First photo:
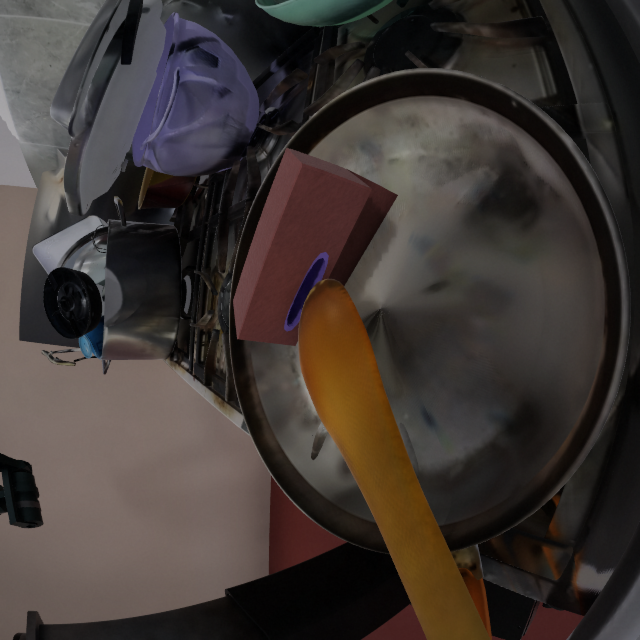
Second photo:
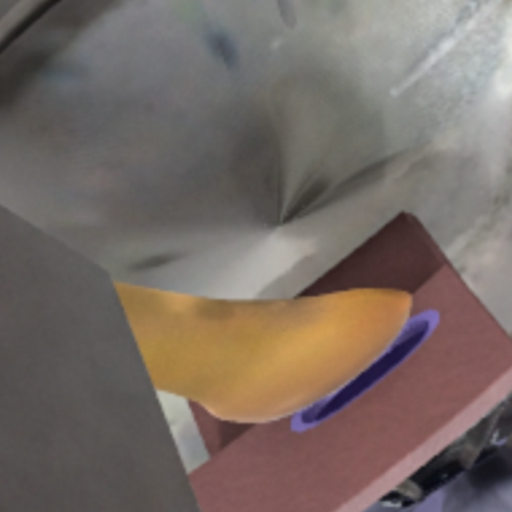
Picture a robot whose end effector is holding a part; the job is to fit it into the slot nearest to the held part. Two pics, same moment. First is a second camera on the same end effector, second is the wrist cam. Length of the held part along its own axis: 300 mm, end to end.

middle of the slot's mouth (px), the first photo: (305, 294)
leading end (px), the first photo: (307, 301)
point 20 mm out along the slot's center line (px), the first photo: (315, 321)
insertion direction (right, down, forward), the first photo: [-0.26, -0.64, 0.72]
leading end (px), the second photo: (364, 363)
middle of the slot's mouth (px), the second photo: (364, 371)
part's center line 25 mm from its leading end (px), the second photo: (336, 360)
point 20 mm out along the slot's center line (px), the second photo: (347, 359)
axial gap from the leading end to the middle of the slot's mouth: 3.2 mm
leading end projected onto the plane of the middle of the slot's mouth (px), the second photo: (367, 365)
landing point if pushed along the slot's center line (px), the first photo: (305, 297)

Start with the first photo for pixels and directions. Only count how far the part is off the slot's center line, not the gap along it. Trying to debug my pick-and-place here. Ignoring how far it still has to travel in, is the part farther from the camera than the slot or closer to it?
Farther

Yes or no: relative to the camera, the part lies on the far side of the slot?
Yes

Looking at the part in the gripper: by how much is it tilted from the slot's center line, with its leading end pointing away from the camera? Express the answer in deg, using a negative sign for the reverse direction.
8

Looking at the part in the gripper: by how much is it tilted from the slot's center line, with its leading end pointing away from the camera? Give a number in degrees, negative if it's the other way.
8

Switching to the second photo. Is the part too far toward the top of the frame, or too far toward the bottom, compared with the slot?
Too far toward the top
